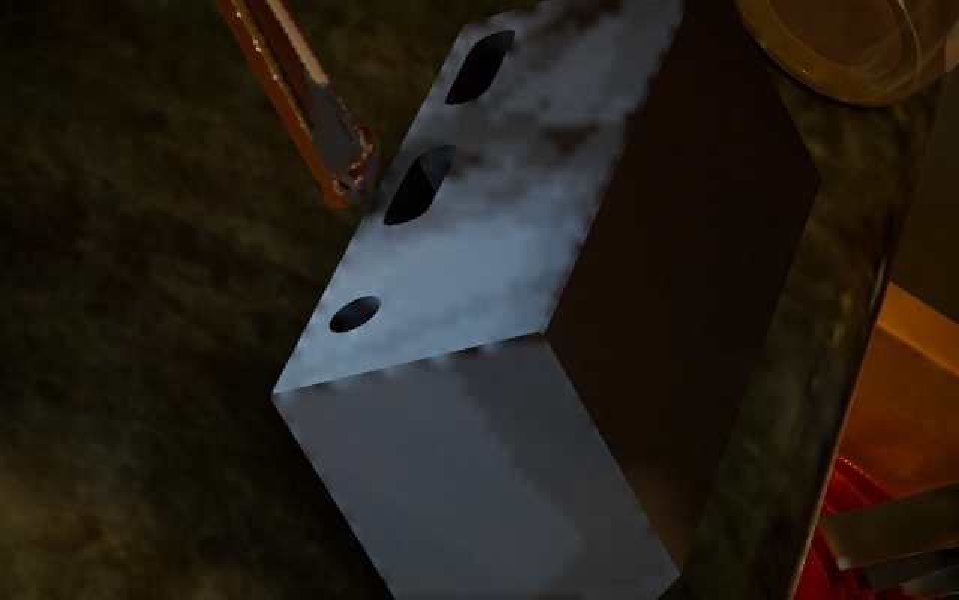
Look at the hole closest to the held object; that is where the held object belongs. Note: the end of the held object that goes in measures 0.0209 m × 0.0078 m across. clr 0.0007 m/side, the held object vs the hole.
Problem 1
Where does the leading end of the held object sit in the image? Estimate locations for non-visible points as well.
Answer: (360, 185)
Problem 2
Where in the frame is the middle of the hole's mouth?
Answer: (420, 184)
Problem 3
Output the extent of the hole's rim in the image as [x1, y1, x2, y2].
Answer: [382, 144, 457, 225]
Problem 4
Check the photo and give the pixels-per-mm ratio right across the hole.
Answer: 6.0
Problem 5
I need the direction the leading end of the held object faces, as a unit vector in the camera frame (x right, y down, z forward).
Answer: [0.44, 0.78, 0.44]
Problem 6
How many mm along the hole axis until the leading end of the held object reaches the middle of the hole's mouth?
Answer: 1.8 mm
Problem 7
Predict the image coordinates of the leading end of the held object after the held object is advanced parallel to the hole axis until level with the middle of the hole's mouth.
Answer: (365, 193)
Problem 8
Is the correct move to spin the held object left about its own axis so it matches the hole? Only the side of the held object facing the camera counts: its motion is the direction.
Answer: Yes
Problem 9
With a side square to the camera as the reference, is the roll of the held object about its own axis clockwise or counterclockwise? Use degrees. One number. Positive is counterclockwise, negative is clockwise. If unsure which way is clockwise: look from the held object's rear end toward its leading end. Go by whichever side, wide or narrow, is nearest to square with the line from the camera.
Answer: -21
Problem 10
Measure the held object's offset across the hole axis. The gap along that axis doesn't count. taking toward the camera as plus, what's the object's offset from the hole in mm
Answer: -8.0 mm
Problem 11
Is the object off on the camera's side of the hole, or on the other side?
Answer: the other side
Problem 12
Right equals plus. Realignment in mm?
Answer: 8.7 mm
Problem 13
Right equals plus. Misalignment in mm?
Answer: -8.7 mm
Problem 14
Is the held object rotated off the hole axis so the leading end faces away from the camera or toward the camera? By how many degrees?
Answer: Toward, 1°
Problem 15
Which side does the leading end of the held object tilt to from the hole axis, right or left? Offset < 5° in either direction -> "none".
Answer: none
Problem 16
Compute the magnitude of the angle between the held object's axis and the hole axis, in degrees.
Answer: 1°
